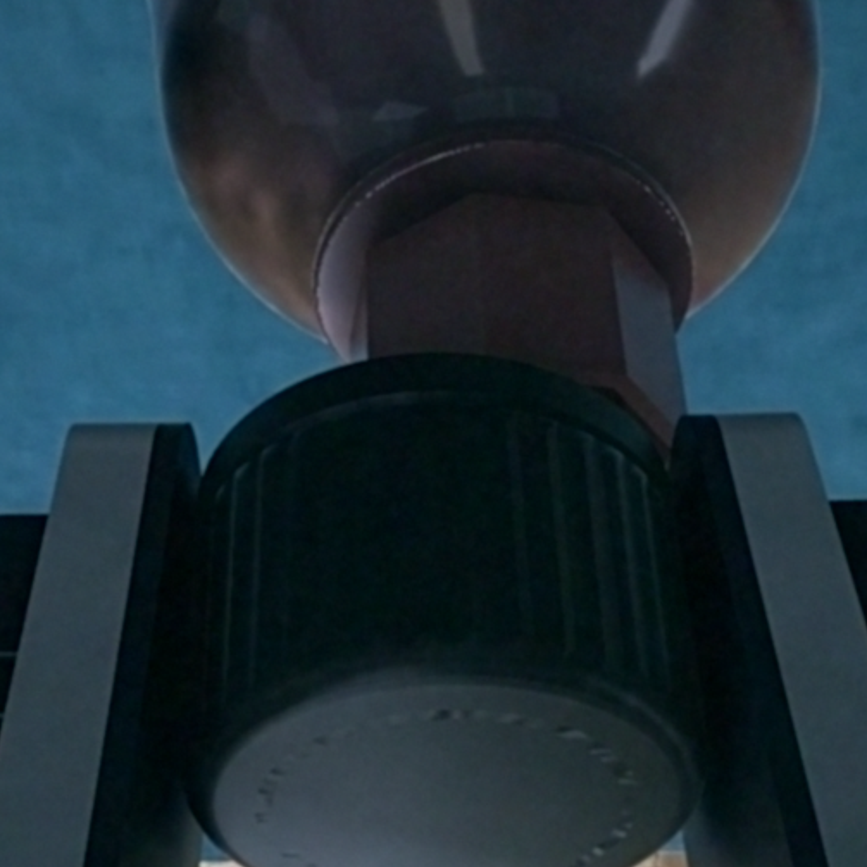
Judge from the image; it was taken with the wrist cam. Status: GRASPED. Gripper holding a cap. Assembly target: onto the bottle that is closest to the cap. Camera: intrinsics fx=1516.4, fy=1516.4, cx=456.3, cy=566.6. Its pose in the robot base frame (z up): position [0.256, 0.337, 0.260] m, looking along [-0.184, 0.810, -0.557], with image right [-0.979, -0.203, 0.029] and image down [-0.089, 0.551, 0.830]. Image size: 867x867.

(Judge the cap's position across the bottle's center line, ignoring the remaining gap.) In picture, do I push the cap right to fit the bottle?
Yes
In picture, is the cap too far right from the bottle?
No
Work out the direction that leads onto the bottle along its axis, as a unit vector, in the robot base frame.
[0.00, 0.00, -1.00]
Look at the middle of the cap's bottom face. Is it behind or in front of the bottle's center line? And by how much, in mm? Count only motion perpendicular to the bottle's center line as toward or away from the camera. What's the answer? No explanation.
11.1 mm in front
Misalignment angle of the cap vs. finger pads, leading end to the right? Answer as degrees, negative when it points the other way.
0
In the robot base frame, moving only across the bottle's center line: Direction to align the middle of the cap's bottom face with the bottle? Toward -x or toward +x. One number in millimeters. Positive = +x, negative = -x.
-8.2
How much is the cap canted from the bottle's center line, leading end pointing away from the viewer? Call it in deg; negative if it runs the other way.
3
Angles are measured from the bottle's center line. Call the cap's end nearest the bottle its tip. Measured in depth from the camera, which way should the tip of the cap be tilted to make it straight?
Toward the camera
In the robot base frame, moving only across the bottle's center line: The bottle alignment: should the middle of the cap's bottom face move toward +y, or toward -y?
+y
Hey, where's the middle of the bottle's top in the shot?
[518, 476]
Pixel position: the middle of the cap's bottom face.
[436, 526]
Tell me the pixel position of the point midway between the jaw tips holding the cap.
[440, 592]
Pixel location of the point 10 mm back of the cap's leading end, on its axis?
[442, 661]
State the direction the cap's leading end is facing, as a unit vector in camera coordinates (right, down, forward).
[-0.04, -0.80, 0.59]
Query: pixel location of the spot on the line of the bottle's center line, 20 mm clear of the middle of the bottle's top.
[534, 720]
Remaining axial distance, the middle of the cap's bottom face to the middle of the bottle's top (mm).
12.0 mm
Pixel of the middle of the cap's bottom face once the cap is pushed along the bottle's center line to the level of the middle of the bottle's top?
[432, 379]
